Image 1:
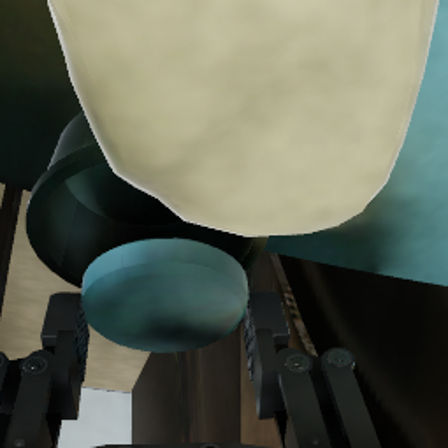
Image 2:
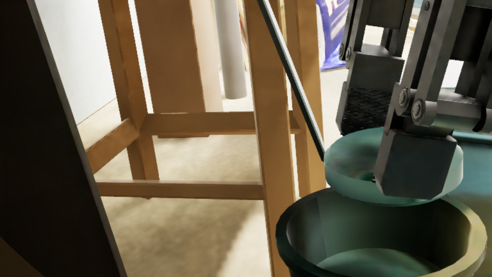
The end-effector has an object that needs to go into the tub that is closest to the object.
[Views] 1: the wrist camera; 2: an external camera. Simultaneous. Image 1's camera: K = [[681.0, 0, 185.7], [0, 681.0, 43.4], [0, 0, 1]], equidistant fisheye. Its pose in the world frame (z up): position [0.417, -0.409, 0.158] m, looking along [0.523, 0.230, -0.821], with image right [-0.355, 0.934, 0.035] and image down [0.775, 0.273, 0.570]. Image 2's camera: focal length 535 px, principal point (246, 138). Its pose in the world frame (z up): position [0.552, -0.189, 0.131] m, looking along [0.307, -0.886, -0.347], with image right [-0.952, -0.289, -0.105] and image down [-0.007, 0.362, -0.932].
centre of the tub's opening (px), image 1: (147, 235)
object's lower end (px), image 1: (164, 282)
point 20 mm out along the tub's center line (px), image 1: (147, 290)
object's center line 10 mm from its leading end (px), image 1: (165, 313)
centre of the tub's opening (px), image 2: (376, 225)
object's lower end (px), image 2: (391, 178)
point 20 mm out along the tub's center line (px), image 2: (375, 174)
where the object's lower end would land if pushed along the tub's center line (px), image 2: (392, 231)
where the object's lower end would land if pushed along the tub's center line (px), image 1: (163, 225)
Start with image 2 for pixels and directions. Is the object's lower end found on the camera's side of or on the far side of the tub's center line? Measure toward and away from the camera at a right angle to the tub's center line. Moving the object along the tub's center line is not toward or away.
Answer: camera's side
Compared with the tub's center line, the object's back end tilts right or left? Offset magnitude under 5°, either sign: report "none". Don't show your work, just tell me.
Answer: none
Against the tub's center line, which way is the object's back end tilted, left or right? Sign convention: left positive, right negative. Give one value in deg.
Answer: +1
